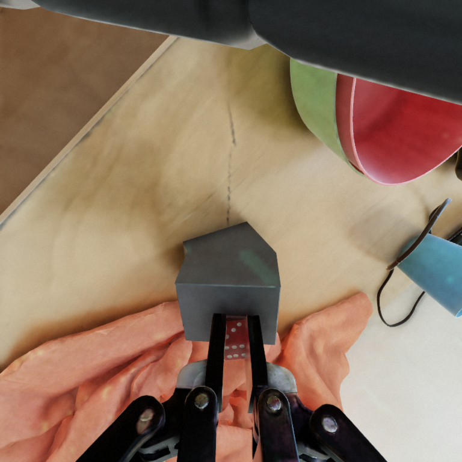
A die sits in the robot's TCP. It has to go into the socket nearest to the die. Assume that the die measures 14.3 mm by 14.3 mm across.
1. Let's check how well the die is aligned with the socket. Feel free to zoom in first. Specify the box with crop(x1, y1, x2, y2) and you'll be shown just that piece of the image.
crop(190, 300, 290, 400)
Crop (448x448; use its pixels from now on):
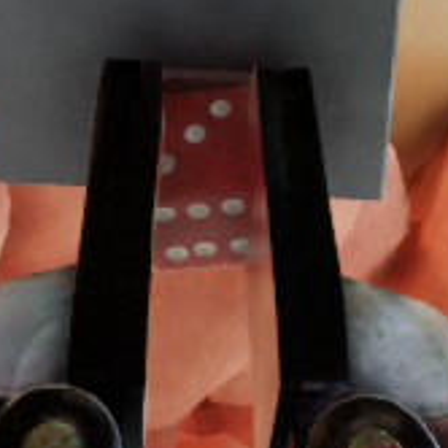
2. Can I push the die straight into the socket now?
No. Swing the die's rear end 5° left, pivoting on its leading end. Twist it 7° clockwise, as seen from its rear end. Move the die 3 mm left. Then push it straight in.
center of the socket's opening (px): (181, 118)
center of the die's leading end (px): (201, 128)
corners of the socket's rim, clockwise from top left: (119, 76), (239, 81), (240, 159), (126, 154)
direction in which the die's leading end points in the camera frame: [0.00, -0.49, 0.87]
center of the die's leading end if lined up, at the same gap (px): (180, 125)
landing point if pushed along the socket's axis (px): (201, 122)
